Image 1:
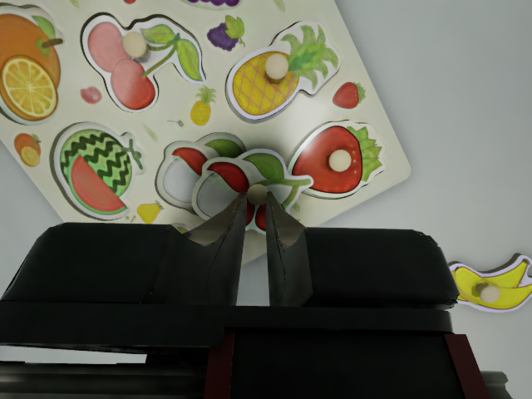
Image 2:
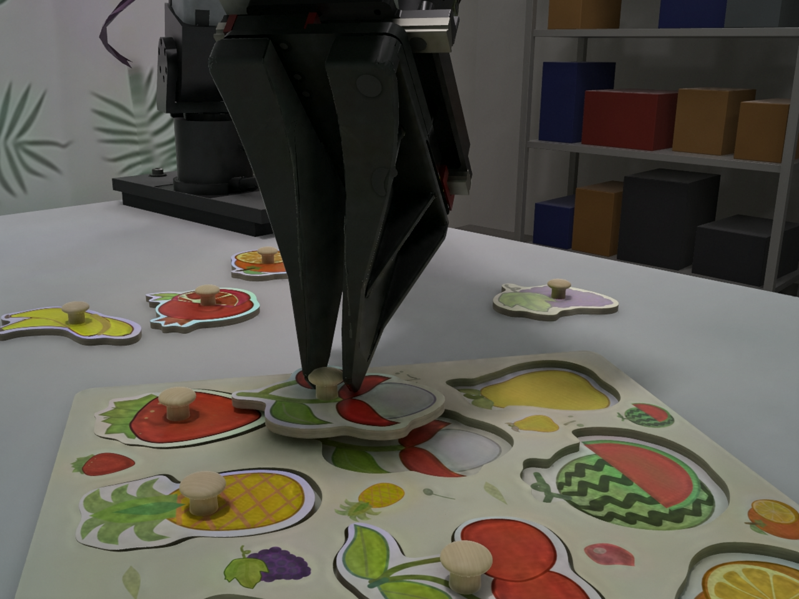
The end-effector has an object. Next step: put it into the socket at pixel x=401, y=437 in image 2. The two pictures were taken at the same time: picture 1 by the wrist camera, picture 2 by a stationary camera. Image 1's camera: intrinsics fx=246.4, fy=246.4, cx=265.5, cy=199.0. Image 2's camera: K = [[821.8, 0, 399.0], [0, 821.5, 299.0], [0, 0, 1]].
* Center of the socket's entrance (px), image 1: (211, 176)
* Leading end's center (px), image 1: (251, 190)
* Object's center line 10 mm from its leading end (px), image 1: (250, 193)
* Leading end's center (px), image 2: (338, 407)
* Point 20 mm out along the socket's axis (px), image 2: (401, 384)
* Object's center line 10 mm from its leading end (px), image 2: (337, 381)
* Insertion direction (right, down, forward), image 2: [-0.01, 0.96, 0.29]
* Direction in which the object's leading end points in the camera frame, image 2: [0.00, 0.95, 0.30]
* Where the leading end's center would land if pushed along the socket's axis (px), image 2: (338, 417)
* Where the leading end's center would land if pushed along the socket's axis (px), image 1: (251, 189)
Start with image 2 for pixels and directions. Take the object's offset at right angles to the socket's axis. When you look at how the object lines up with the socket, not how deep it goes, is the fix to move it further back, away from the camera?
No
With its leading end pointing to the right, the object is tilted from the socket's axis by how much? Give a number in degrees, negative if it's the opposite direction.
1
